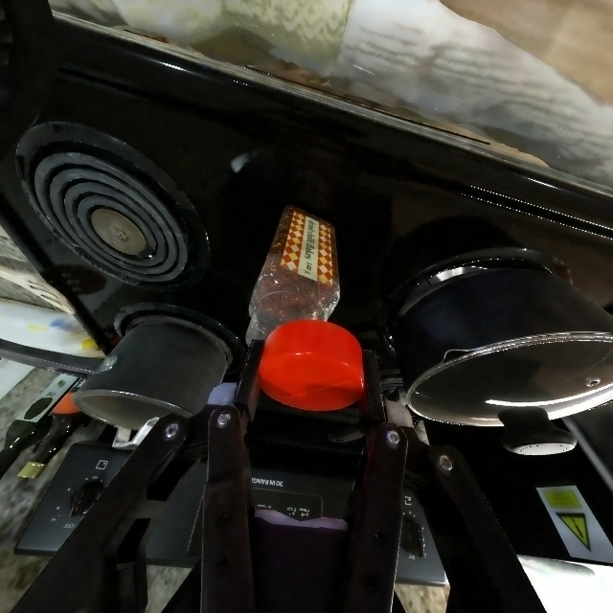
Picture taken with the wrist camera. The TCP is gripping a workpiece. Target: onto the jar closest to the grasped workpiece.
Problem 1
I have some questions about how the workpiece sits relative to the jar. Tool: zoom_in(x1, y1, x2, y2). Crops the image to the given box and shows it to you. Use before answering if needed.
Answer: zoom_in(150, 210, 410, 470)
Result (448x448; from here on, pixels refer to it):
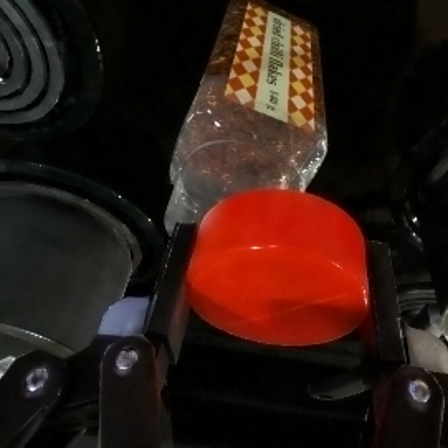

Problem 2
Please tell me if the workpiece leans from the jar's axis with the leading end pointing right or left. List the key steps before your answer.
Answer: Leading end at (279, 246)
20 mm back along its center line: (274, 299)
If it were straight, that would be at (276, 302)
The difference has a component of 2.2 px left
At about 3.31 px/mm, that's 2.2 / 3.31 = 0.7 mm
Its rear end leans asin(0.7 / 20) = 2° that way, so its leading end points right
=> right

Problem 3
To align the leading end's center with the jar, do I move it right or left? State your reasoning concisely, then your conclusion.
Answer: Leading end at (279, 246), jar at (232, 232)
Gap along the axis ≈ 7.1 mm
Pushed straight on, it lands at (280, 229)
Its miss has a component of 47.3 px right
Scale that way ≈ 2.78 px/mm
Offset = 47.3 / 2.78 = 17.0 mm
=> left

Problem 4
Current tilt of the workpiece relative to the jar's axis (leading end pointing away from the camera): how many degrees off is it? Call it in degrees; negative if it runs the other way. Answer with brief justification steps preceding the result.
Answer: Leading end at (279, 246)
20 mm back along its center line: (274, 299)
If it were straight, that would be at (276, 302)
The difference has a component of 2.0 px closer to the camera
At about 1.51 px/mm, that's 2.0 / 1.51 = 1.3 mm
Its rear end leans asin(1.3 / 20) = 4° that way, so its leading end points farther from the camera
=> 4

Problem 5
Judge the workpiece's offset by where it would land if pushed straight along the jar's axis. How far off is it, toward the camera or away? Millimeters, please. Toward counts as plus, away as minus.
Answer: +5.6 mm

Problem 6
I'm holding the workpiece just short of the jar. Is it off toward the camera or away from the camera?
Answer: It's off toward the camera.

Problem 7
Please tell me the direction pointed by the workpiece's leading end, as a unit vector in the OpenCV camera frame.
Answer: [0.10, -0.65, 0.75]

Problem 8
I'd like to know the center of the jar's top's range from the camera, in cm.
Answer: 13.9 cm
